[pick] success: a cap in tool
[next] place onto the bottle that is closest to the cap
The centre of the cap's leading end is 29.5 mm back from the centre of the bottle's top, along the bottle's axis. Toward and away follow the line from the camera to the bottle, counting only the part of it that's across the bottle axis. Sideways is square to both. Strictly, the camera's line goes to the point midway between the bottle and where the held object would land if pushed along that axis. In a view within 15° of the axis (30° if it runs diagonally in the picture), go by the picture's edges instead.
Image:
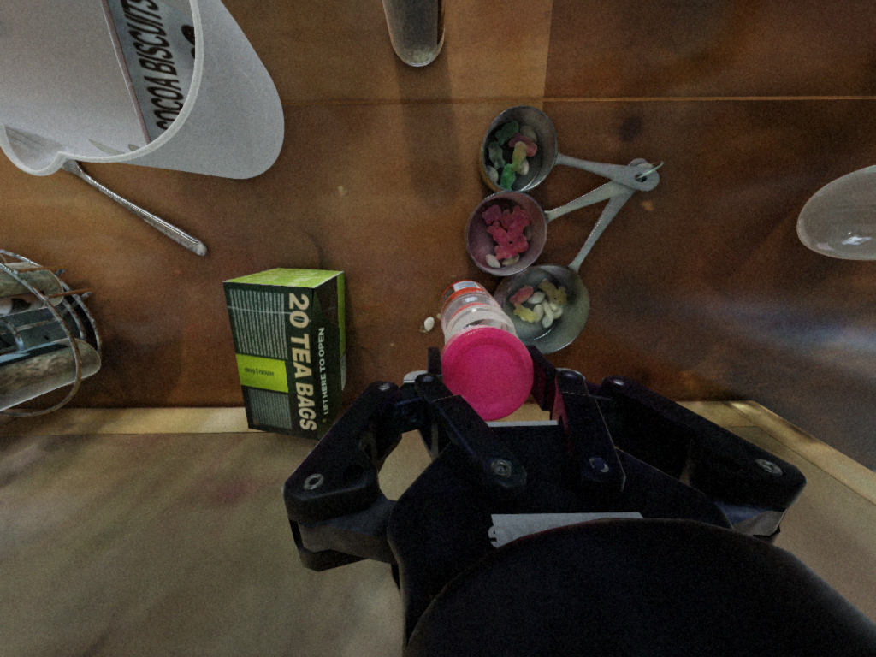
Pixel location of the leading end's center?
(481, 368)

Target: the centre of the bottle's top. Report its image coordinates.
(481, 341)

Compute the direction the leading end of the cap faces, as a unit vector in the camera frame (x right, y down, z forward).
[-0.02, -0.05, 1.00]

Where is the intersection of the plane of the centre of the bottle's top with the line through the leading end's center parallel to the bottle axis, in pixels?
(474, 348)

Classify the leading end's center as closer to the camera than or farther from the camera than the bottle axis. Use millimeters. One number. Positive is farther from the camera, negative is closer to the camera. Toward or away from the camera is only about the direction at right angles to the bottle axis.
3.5

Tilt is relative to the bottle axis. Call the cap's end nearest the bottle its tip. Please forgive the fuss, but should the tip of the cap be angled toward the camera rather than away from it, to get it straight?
Yes

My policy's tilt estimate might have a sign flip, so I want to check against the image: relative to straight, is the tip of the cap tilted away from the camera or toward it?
The tip is tilted away from the camera.

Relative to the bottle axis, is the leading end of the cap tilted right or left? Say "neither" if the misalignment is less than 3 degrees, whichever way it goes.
Left

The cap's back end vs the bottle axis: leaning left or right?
Right

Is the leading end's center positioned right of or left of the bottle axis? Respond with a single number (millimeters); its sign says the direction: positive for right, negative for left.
-6.2

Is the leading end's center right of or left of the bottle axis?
Left

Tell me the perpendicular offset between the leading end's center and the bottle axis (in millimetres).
7.1 mm
